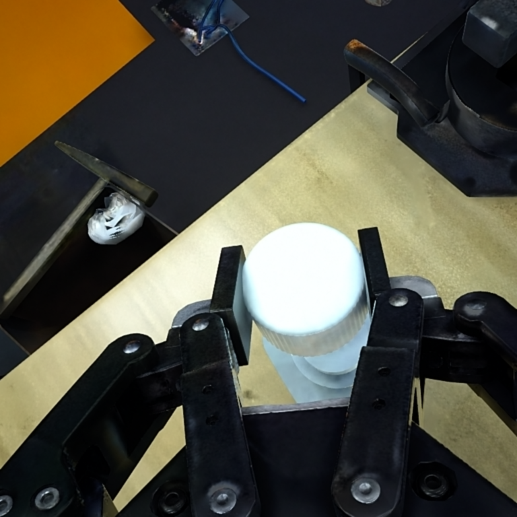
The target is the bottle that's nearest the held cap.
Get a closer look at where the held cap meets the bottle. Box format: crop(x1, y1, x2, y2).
crop(190, 220, 420, 450)
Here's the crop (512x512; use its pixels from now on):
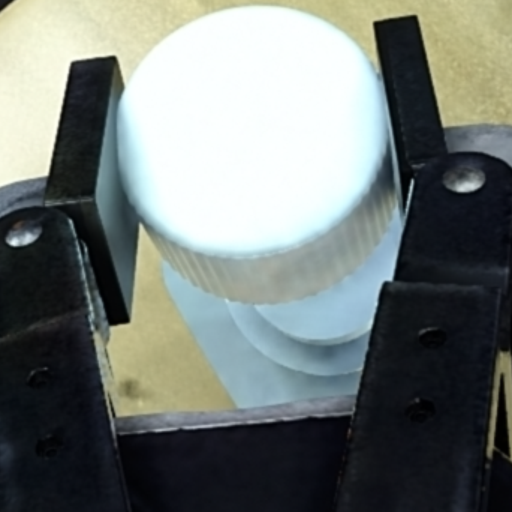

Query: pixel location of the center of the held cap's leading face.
(267, 179)

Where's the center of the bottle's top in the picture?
(317, 259)

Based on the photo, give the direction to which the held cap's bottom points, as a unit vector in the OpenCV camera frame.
[0.23, 0.46, 0.86]

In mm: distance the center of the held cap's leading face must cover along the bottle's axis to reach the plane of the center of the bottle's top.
Hard to tell when looking along the axis: about 17 to 40 mm. A look from the side would settle it.

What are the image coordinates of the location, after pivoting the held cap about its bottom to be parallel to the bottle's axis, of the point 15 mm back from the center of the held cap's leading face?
(254, 157)

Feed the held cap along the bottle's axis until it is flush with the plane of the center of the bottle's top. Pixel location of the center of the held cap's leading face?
(290, 219)

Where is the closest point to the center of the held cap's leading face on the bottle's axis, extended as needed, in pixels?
(298, 225)

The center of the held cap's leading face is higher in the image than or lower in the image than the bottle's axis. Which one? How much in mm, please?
7.4 mm higher

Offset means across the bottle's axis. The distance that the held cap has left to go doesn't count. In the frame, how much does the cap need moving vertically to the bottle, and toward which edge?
7.4 mm, toward the bottom edge

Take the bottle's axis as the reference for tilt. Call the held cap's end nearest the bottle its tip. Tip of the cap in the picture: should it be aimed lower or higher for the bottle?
higher

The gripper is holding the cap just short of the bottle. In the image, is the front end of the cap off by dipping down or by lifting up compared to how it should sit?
down

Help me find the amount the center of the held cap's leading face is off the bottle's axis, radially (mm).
8.6
